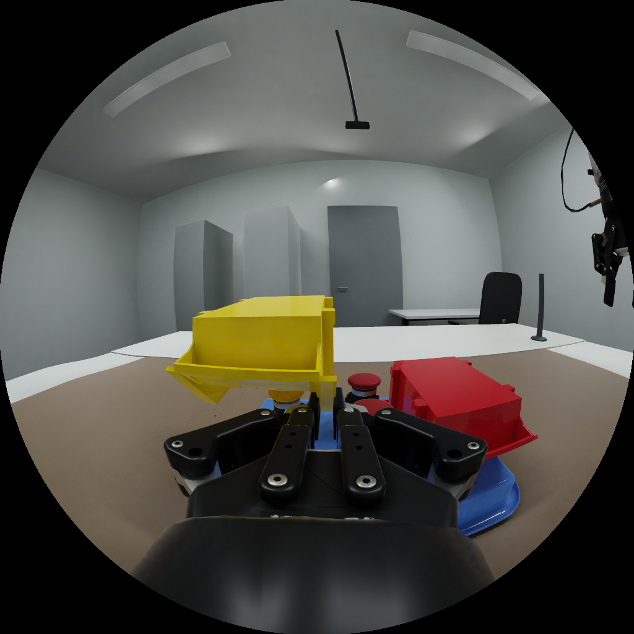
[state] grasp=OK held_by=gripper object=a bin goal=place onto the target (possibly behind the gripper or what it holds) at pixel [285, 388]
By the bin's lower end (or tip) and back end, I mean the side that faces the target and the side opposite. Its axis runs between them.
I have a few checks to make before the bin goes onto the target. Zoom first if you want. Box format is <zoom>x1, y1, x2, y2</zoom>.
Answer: <zoom>140, 240, 370, 470</zoom>
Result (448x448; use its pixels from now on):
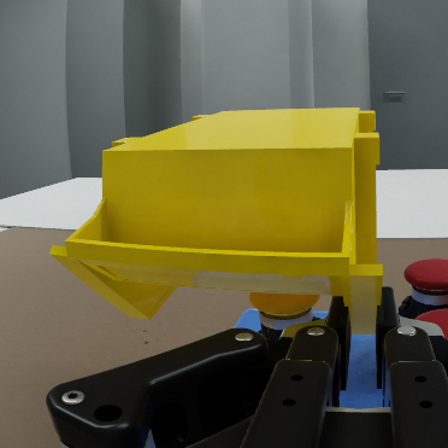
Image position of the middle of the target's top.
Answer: (283, 288)
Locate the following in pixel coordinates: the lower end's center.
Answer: (276, 259)
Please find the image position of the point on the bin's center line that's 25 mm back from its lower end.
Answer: (273, 217)
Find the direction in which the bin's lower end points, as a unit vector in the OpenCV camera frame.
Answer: [0.02, 0.98, 0.19]
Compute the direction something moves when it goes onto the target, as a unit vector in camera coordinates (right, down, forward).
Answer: [0.03, 0.99, 0.11]
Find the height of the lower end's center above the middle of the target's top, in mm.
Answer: 15
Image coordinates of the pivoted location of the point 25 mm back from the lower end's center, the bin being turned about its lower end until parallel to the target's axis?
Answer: (273, 216)
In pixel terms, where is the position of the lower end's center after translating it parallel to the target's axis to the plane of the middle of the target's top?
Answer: (278, 283)
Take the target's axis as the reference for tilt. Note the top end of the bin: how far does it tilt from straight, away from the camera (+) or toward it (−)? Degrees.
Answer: -4°
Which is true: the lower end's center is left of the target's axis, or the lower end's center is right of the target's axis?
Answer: Left
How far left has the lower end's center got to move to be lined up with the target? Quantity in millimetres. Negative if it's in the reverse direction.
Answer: -3
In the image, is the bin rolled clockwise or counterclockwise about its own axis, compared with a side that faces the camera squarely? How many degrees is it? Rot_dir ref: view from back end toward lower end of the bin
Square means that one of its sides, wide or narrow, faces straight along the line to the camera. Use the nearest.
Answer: 14 deg clockwise
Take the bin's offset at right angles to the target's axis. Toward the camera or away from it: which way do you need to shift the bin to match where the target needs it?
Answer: Toward
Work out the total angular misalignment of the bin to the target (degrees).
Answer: 4
